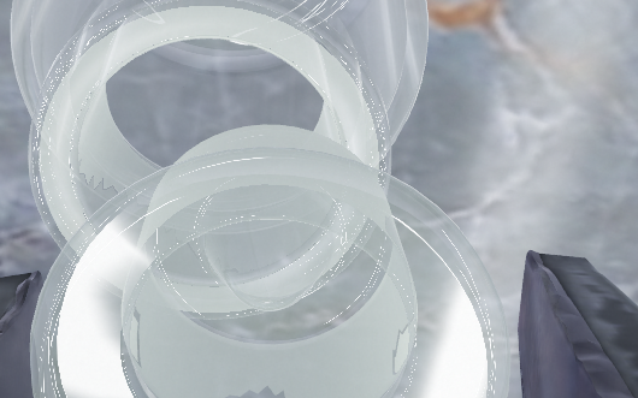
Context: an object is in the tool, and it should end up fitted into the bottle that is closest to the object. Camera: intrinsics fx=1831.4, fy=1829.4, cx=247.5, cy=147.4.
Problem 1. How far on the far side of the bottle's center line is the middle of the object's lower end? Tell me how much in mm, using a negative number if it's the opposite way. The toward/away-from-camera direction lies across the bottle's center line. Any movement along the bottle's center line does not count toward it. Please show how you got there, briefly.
Leading end at (268, 237), bottle at (209, 164)
Gap along the axis ≈ 8.3 mm
Pushed straight in, it lands at (269, 196)
Its miss has a component of 29.4 px to the far side
Scale that way ≈ 9.64 px/mm
Offset = 29.4 / 9.64 = 3.0 mm
So: 3.0
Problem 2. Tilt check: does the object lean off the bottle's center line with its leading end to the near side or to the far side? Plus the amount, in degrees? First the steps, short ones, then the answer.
Leading end at (268, 237)
20 mm back along its center line: (269, 355)
If it were straight, that would be at (267, 353)
The difference has a component of 1.5 px to the far side
At about 10.8 px/mm, that's 1.5 / 10.8 = 0.1 mm
Its back end leans asin(0.1 / 20) = 0° that way
So: 0 degrees
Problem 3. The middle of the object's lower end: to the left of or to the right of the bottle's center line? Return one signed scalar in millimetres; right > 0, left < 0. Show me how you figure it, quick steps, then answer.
Leading end at (268, 237), bottle at (209, 164)
Gap along the axis ≈ 8.3 mm
Pushed straight in, it lands at (269, 196)
Its miss has a component of 60.8 px right
Scale that way ≈ 10.72 px/mm
Offset = 60.8 / 10.72 = 5.7 mm
So: 5.7
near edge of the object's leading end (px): (274, 123)
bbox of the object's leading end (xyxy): [143, 123, 394, 345]
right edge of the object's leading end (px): (394, 242)
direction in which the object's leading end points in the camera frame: [0.01, -0.43, 0.91]
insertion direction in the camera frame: [0.01, -0.42, 0.91]
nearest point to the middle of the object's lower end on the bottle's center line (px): (206, 204)
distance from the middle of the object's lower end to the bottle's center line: 6.4 mm
